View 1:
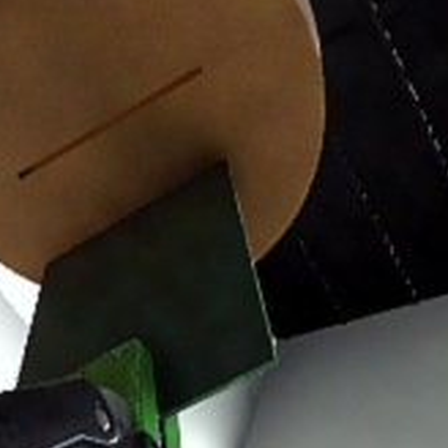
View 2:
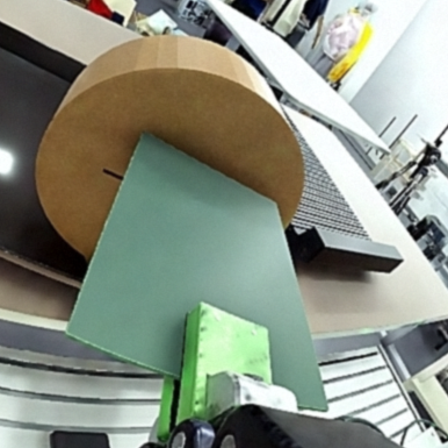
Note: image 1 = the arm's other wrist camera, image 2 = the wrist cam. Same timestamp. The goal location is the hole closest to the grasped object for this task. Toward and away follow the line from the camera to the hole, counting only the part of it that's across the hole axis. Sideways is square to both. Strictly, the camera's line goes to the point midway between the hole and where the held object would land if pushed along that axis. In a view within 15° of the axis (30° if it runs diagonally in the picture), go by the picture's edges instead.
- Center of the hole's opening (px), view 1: [104, 126]
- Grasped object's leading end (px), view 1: [133, 213]
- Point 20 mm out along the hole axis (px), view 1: [91, 146]
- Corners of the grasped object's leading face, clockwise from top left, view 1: [45, 263], [225, 156], [227, 160], [48, 266]
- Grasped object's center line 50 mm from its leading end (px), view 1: [130, 282]
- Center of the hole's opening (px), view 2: [169, 199]
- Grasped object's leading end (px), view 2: [212, 170]
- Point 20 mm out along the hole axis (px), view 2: [169, 224]
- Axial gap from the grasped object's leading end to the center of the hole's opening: 0.0059 m
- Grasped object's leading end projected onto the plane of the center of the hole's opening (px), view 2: [211, 163]
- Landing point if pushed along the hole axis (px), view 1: [136, 207]

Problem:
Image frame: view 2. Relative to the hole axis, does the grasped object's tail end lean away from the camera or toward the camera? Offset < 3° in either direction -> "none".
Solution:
Toward

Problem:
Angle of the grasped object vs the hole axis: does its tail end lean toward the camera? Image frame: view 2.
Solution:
Yes

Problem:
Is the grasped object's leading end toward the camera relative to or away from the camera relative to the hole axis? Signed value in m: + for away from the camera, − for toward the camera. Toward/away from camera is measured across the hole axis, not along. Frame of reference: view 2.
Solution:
-0.0229

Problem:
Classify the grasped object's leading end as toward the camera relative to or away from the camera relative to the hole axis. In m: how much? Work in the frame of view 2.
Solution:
Toward, 0.0229 m

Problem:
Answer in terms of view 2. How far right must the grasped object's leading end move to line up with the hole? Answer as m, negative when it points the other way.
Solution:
-0.0235

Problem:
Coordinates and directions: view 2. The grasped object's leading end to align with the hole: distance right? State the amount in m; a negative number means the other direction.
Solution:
-0.0235

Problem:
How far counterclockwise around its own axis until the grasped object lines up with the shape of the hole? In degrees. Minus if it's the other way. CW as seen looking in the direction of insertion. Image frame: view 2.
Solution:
0

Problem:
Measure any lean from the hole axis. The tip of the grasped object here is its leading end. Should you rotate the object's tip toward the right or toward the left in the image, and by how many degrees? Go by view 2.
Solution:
Toward the left, 4°

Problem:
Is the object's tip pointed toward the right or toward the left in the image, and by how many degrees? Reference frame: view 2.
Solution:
Toward the right, 4°
